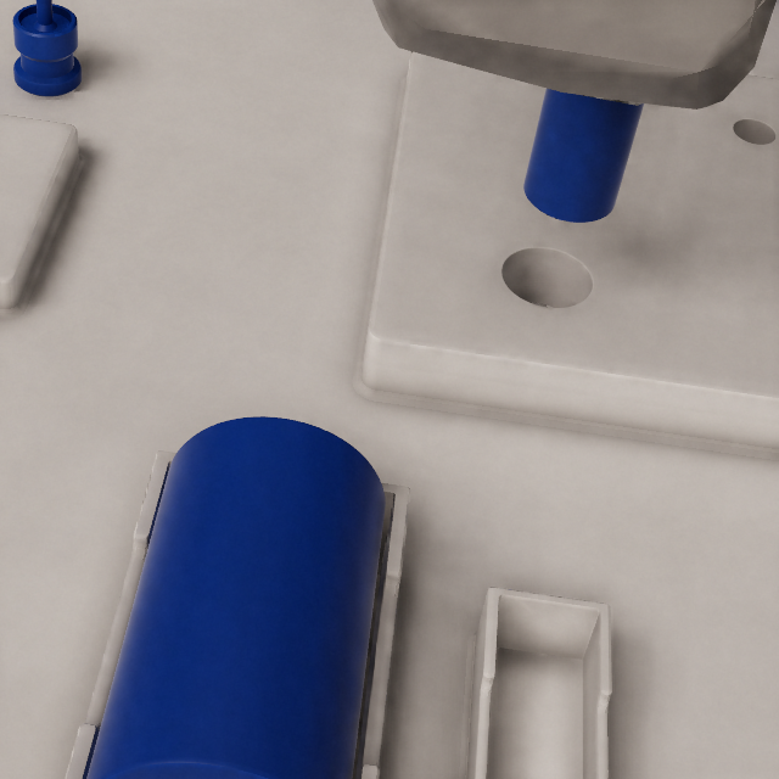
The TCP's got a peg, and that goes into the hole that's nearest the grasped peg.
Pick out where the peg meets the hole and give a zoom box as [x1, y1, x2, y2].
[420, 70, 730, 380]
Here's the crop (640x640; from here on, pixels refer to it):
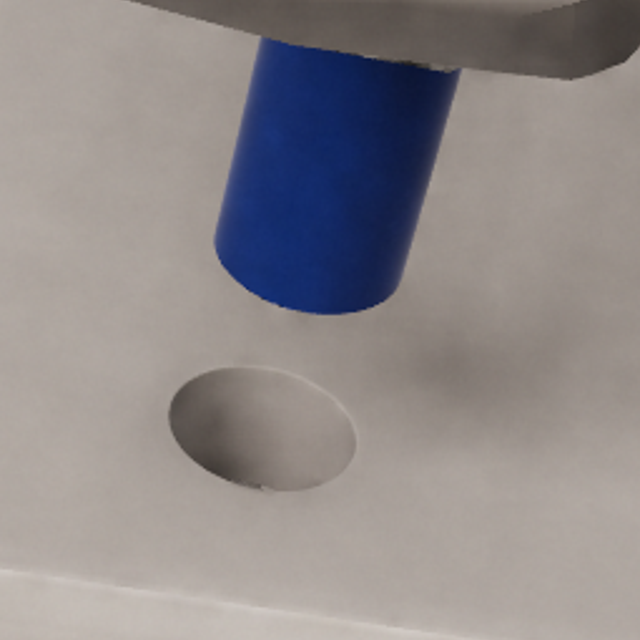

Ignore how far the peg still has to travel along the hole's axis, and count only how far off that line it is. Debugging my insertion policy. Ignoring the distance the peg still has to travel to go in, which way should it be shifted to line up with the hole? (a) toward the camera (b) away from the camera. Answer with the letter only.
b

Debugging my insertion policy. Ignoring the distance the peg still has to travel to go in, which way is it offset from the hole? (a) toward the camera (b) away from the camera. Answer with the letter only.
a
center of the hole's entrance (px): (263, 426)
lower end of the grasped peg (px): (307, 258)
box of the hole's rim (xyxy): [169, 365, 356, 489]
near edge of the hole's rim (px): (248, 485)
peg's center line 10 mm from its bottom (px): (332, 160)
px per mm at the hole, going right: 11.2
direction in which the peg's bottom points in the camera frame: [-0.12, 0.70, 0.70]
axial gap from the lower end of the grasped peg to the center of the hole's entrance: 21.0 mm
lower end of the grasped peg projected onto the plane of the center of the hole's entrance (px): (260, 447)
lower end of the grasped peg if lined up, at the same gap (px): (309, 237)
